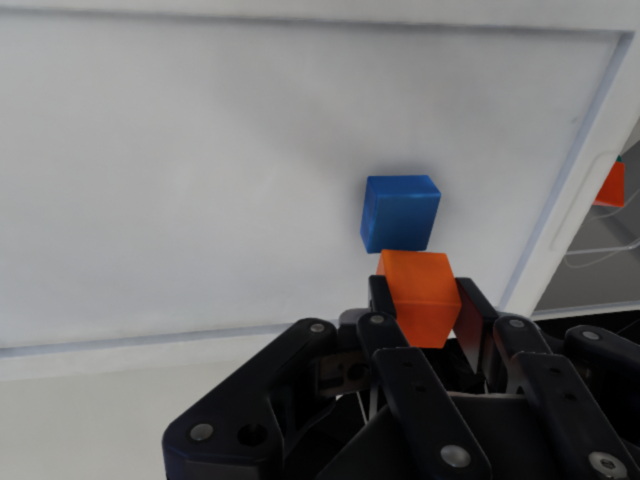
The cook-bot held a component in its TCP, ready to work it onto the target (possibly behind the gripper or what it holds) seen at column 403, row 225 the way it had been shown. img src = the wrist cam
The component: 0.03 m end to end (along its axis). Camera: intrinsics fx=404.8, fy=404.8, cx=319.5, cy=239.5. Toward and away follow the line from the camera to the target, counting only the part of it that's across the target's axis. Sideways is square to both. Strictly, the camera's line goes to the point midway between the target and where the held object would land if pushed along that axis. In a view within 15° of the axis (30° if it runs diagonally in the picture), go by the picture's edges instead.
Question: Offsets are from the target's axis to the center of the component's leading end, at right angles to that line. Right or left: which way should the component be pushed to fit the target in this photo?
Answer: It should be pushed to the right.
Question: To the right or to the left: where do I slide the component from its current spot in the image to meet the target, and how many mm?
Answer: To the right, 8.5 mm
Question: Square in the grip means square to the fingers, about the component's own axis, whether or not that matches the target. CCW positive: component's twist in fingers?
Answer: -5°
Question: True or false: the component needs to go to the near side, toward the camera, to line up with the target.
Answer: True
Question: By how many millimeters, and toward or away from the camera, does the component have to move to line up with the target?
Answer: 17.6 mm toward the camera.
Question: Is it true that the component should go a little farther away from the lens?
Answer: No
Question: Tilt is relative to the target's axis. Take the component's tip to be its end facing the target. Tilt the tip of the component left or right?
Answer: Left
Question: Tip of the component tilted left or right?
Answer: Right
